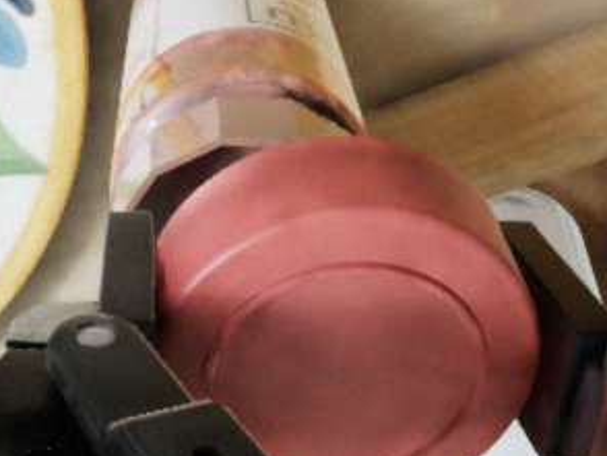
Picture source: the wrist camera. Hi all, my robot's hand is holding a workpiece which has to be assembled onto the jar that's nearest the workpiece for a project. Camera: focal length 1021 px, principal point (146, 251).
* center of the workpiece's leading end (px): (323, 297)
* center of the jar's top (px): (249, 262)
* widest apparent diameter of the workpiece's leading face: 368 px
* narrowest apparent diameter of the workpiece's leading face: 292 px
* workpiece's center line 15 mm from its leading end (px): (338, 358)
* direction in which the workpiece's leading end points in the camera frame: [0.00, -0.55, 0.84]
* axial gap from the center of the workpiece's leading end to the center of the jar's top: 20 mm
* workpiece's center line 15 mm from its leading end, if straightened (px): (336, 358)
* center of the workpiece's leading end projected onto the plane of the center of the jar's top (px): (308, 229)
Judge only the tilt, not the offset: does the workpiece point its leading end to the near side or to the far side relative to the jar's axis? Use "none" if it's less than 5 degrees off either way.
none
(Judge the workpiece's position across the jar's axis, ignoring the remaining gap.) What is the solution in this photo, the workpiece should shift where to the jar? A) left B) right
A
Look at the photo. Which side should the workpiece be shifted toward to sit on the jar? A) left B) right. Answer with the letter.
A
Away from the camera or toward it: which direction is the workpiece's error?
Toward the camera.
